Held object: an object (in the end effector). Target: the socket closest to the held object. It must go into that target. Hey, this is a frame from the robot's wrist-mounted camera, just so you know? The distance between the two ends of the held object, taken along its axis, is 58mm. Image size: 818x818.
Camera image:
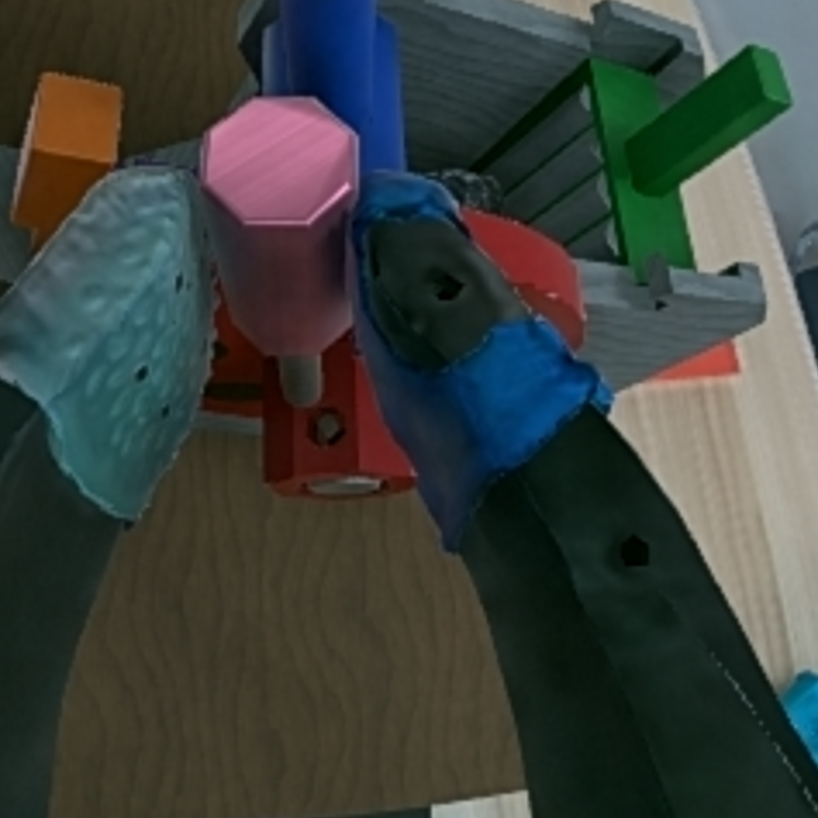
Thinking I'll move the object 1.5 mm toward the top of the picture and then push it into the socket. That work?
Not yet. That move goes the wrong way. Swing the object's back end 12 degrees left and 2 degrees toward the bottom of the picture, pivoting on its leading end. Move the object 1.5 mm toward the bottom of the picture. Then push it straight in.
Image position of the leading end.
(303, 393)
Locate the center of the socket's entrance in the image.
(325, 426)
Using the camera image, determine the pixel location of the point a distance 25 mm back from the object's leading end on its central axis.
(295, 322)
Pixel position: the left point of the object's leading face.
(285, 393)
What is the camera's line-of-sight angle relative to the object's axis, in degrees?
18
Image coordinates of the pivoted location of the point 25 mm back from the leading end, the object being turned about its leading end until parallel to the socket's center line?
(245, 332)
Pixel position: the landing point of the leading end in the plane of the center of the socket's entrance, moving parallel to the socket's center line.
(324, 416)
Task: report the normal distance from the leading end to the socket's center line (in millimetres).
1.5
